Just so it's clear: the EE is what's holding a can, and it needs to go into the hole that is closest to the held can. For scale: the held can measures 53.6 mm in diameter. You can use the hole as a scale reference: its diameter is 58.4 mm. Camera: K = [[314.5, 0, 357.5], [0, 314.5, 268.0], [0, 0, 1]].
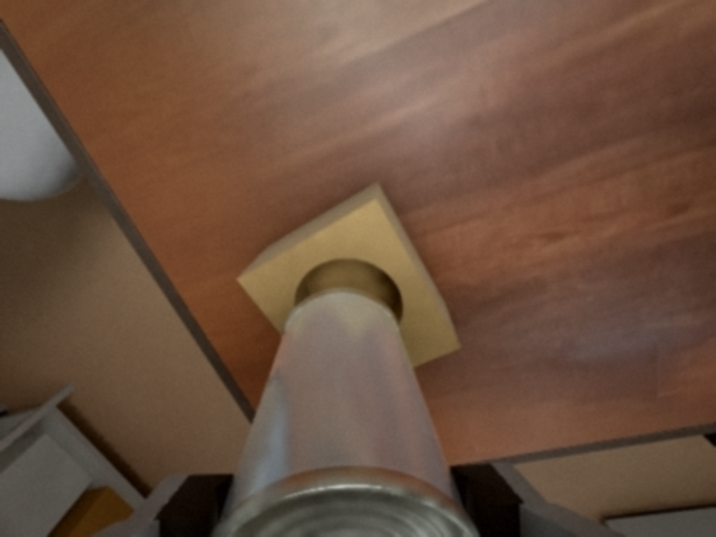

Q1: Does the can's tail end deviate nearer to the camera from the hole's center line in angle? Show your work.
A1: Leading end at [342, 342]
50 mm back along its center line: [343, 429]
If it were straight, that would be at [323, 443]
The difference has a component of 15.2 px nearer to the camera
At about 2.29 px/mm, that's 15.2 / 2.29 = 6.6 mm
Its tail end leans asin(6.6 / 50) = 8° that way, so its leading end points further from the camera
Final answer: Yes
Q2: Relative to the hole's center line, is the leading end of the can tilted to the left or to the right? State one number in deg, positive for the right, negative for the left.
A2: -6
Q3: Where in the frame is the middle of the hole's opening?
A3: [348, 308]
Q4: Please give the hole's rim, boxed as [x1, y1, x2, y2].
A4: [294, 258, 402, 352]
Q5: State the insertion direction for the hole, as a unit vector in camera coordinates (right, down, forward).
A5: [0.07, -0.40, 0.91]
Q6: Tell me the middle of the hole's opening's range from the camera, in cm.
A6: 17.0 cm
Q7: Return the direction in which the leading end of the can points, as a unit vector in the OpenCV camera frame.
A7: [-0.05, -0.30, 0.95]
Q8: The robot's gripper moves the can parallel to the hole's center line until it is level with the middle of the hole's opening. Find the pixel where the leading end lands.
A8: [348, 308]
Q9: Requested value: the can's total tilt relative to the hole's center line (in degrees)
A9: 10
